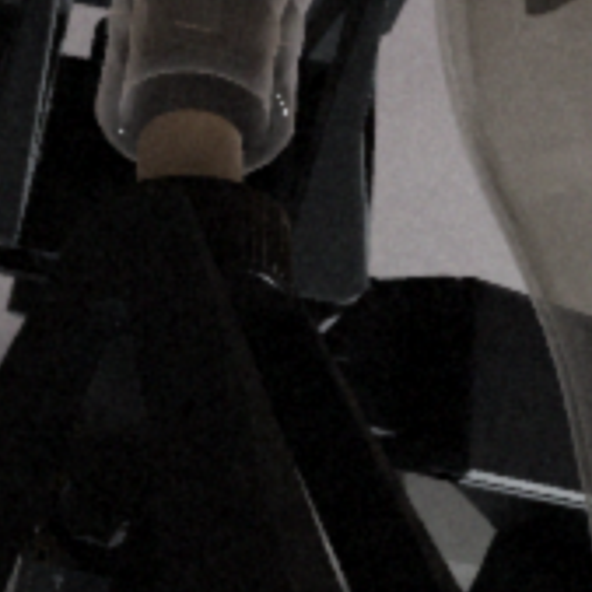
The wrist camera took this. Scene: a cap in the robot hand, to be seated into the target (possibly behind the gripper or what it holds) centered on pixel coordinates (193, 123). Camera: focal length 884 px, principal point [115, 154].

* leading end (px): [189, 137]
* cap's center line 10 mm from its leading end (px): [189, 195]
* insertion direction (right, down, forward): [0.15, -0.80, 0.58]
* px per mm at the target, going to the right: 6.6
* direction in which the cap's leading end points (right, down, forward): [0.06, -0.83, 0.55]
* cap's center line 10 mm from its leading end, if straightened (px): [182, 193]
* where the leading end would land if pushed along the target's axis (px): [191, 122]

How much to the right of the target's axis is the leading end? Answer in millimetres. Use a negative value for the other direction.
-0.2

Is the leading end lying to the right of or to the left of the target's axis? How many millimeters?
0.2 mm left

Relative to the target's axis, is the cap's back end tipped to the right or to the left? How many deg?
5.4° right

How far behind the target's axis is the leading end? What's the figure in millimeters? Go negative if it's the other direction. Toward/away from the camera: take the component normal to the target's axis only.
-0.1
